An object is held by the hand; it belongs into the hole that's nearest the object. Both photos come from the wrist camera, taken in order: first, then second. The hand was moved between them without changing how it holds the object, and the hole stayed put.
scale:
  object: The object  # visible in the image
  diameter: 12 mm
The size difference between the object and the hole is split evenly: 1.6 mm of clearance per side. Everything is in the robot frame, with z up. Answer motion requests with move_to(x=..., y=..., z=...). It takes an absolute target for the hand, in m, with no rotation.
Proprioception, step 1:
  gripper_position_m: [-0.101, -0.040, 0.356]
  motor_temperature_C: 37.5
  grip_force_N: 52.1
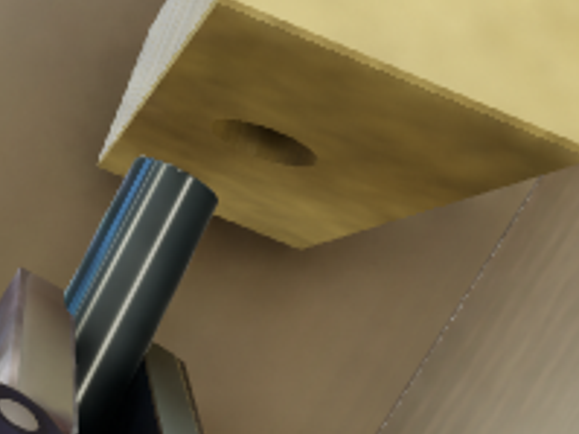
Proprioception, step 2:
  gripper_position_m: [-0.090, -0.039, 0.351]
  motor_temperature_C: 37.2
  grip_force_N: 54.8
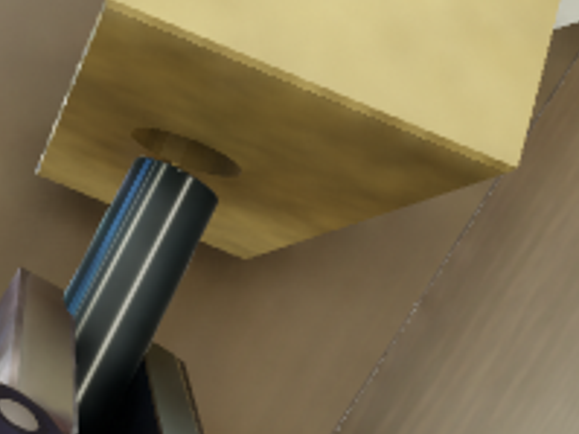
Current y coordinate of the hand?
-0.039 m
